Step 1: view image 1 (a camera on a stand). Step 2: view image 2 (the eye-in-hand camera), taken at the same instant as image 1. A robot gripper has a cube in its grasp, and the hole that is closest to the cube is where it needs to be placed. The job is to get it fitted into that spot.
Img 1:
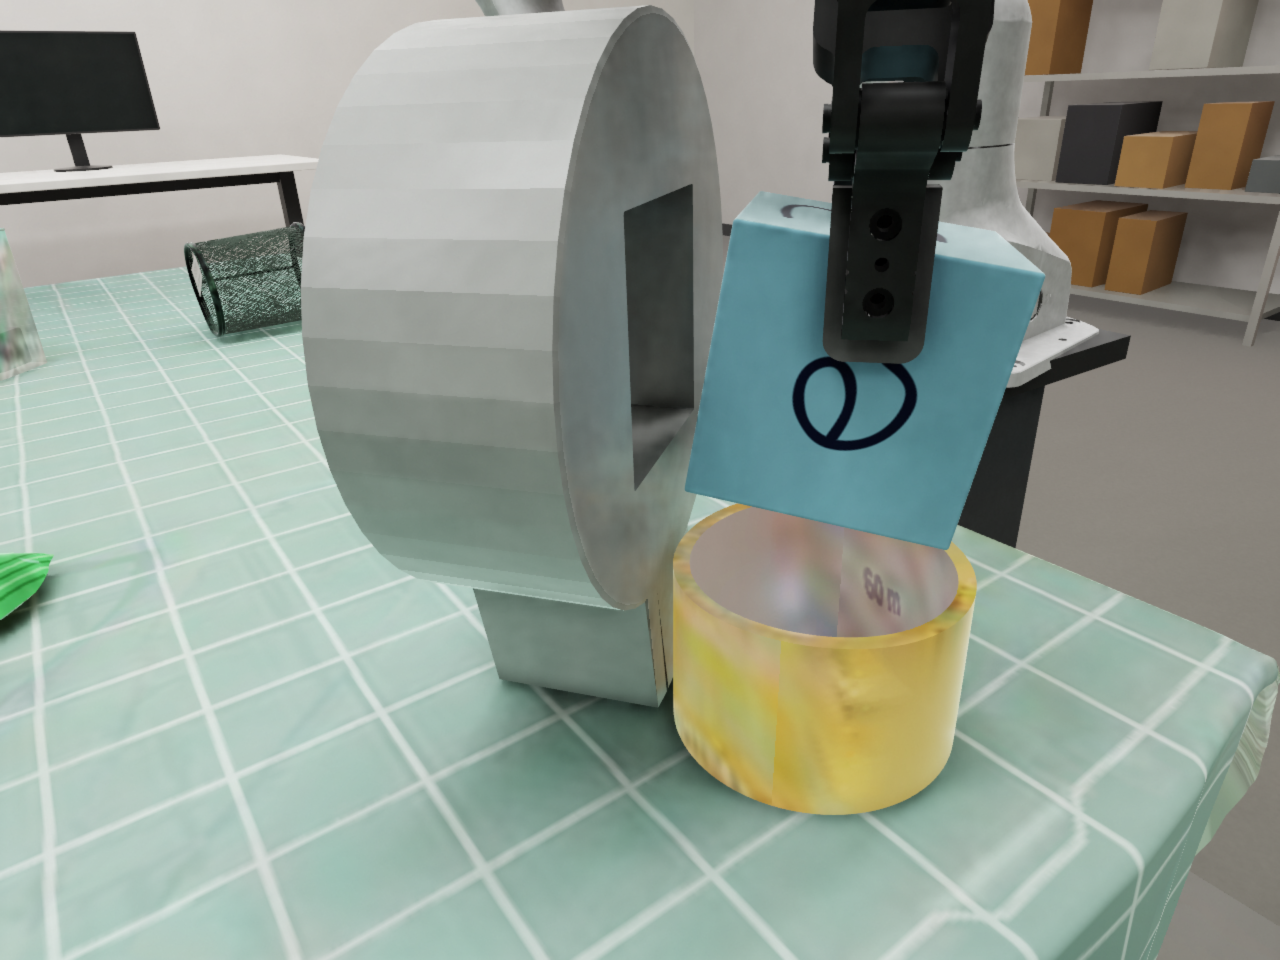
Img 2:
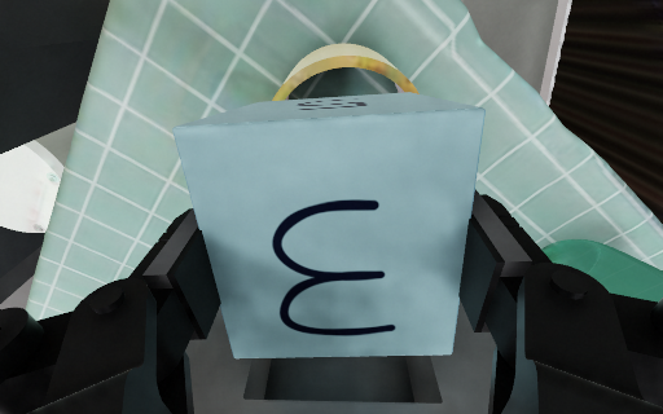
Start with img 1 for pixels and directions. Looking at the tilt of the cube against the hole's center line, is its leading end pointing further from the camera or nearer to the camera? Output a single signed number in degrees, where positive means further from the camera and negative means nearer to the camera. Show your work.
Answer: If it were straight, the cube would be seen about 79° from end-on
It's seen about 86° from end-on
Its tail end leans 86 - 79 = 7° further from the camera, so its leading end points nearer to the camera
Answer: -7
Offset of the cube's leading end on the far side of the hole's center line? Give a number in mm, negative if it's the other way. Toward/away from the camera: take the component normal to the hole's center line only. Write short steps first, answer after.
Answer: Img 1: leading end at (723, 332), hole at (665, 328)
Img 2: leading end at (341, 282), hole at (341, 310)
Let g be the gap along the axis, d the offset away from img 1's camera, and s the offset downward in img 1
s ≈ 0.3 mm
In img 1 it looks 16.2 mm out along the axis: 0.96 g + 0.27 d = 16.2
In img 2 it looks -0.5 mm across the axis (right is positive): -0.98 d + 0.2 s = -0.5
Solving: g = 16.7 mm, d = 0.6 mm
Answer: 0.6
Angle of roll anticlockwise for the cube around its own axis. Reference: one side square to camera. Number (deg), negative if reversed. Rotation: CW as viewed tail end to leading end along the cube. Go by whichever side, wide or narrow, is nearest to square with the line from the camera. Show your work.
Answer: Across its leading end, its midline runs from (701, 446) to (747, 202)
Square to the camera, that would run from (697, 454) to (750, 203)
So it's rolled about 15° anticlockwise
Answer: 15
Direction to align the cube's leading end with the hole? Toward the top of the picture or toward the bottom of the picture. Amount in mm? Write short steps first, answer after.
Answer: Leading end at (723, 332), hole at (665, 328)
Gap along the axis ≈ 16.7 mm
Pushed straight in, it lands at (665, 329)
Its miss has a component of 1.1 px toward the bottom of the picture
Scale that way ≈ 3.58 px/mm
Offset = 1.1 / 3.58 = 0.3 mm
Answer: up, 0.3 mm
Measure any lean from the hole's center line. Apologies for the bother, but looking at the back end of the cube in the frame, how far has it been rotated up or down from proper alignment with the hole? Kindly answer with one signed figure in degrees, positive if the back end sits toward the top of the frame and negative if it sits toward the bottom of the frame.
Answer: -8°
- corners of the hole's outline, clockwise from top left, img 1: (623, 211), (692, 183), (694, 409), (634, 492)
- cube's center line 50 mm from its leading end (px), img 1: (904, 368)
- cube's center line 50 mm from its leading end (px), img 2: (333, 161)
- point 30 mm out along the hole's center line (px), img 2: (343, 259)
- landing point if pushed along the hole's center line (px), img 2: (339, 309)
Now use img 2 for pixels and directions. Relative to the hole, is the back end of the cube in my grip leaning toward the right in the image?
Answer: No
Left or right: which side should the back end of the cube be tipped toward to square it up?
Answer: Right
